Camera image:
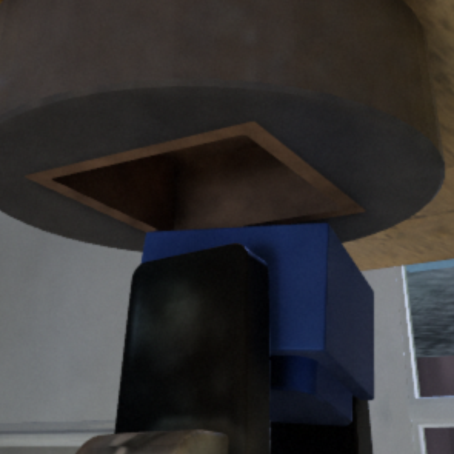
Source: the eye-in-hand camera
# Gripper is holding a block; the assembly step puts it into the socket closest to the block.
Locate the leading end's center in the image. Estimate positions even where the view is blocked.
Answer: (264, 262)
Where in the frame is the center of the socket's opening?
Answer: (202, 194)
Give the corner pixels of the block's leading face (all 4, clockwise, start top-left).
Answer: (145, 231), (328, 221), (374, 290), (216, 292)
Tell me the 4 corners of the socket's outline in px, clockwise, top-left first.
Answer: (50, 178), (244, 134), (344, 209), (173, 236)
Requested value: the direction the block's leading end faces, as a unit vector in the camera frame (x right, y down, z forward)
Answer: [0.12, -0.83, 0.54]
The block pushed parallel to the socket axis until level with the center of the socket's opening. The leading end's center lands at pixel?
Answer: (264, 234)
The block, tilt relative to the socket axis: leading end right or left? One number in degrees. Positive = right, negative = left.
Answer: 5
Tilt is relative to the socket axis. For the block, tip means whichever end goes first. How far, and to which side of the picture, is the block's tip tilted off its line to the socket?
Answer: 5° to the right
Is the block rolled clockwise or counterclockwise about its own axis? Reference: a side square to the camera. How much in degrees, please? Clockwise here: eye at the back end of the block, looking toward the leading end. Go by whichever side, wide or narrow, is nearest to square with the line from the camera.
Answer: 21° counterclockwise
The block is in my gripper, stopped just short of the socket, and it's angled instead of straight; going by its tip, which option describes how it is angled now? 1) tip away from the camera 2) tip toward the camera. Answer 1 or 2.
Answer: 1
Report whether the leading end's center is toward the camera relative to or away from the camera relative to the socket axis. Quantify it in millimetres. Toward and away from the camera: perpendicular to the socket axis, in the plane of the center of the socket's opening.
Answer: 21 mm away
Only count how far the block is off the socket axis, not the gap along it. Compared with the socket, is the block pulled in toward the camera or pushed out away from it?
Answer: Pushed out
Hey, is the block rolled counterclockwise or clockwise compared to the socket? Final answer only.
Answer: clockwise
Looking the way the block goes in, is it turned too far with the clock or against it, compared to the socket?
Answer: With it
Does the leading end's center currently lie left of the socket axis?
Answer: no
